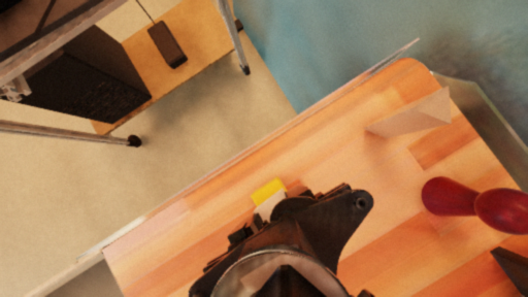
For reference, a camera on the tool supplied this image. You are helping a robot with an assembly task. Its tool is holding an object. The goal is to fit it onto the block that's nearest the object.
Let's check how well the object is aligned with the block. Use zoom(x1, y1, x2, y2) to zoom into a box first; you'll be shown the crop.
zoom(230, 160, 340, 270)
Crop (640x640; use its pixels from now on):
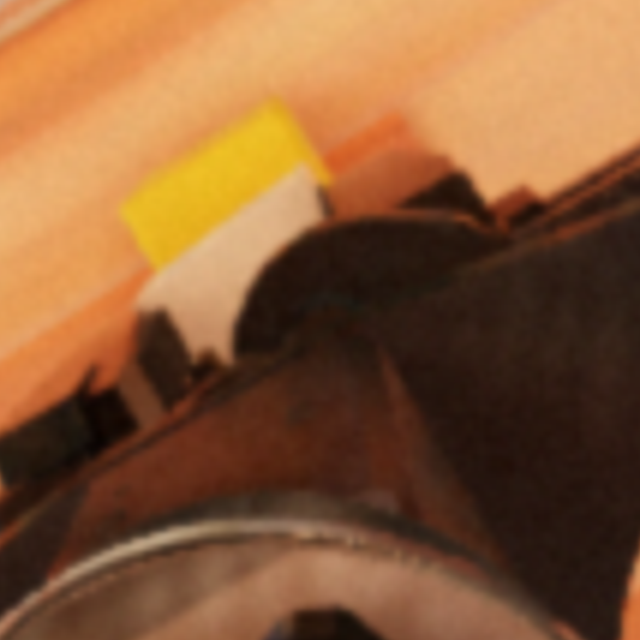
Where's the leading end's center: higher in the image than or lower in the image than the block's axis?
lower
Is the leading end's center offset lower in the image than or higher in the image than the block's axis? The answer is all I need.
lower
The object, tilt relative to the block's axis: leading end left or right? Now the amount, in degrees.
Hard to tell from this view: probably between 21 degrees left and 15 degrees right. A closer look or another angle would help.
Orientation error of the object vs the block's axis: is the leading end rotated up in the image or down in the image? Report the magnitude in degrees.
Hard to tell from this view: probably between 5 degrees up and 31 degrees down. I'd look again from closer, or from another side.
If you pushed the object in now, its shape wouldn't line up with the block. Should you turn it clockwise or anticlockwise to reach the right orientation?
Turn it clockwise.
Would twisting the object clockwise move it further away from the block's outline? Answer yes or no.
No
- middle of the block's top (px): [247, 239]
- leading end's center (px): [287, 302]
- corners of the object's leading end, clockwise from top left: [147, 280], [303, 160], [430, 325], [269, 447]
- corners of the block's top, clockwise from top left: [114, 207], [276, 104], [383, 272], [217, 376]
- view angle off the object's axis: 14 degrees
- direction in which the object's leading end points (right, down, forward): [0.10, 0.08, 0.99]
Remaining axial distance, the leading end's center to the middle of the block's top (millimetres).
Hard to tell when looking along the axis: roughly 0 to 19 mm. A look from the side would settle it.
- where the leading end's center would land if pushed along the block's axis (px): [286, 286]
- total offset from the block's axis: 9.1 mm
